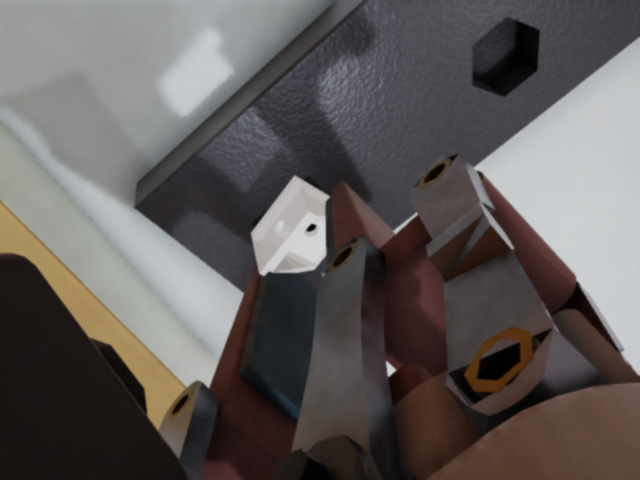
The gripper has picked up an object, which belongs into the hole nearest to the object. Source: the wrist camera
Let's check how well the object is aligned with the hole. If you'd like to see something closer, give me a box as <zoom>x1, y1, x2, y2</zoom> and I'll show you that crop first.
<zoom>180, 80, 410, 310</zoom>
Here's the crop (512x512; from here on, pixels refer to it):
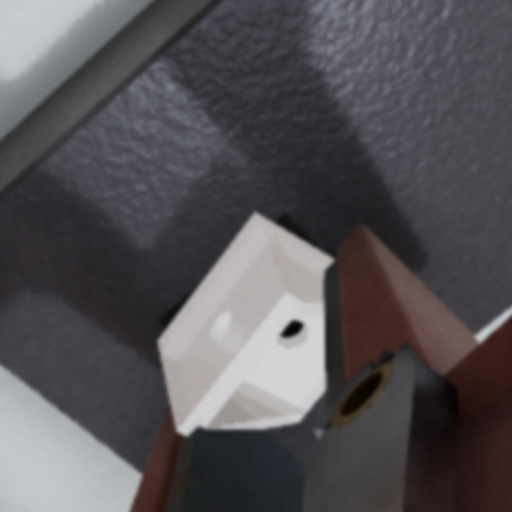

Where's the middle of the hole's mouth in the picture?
(277, 320)

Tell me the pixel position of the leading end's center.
(275, 317)

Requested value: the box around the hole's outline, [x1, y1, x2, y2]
[157, 212, 391, 419]

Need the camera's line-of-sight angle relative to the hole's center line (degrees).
32.7°

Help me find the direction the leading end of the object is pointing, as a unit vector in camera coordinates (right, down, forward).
[-0.21, -0.53, 0.82]

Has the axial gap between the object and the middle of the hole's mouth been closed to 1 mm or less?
No

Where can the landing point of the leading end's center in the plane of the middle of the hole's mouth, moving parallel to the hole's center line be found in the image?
(269, 299)

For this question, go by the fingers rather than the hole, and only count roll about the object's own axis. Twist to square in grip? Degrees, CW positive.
+9.1°

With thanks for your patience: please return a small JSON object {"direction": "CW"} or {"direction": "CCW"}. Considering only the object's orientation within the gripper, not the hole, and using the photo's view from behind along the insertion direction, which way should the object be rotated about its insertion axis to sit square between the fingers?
{"direction": "CW"}

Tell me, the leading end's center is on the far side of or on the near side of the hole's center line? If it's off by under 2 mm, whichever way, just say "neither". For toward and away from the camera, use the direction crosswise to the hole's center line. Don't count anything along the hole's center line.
Near side

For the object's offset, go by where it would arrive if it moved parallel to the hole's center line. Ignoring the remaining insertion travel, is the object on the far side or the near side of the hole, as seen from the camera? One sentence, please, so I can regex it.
It is on the near side.

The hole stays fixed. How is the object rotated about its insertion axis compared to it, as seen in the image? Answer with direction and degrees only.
counterclockwise 13.4 degrees

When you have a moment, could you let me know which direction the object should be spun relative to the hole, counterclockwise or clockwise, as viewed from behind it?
Clockwise
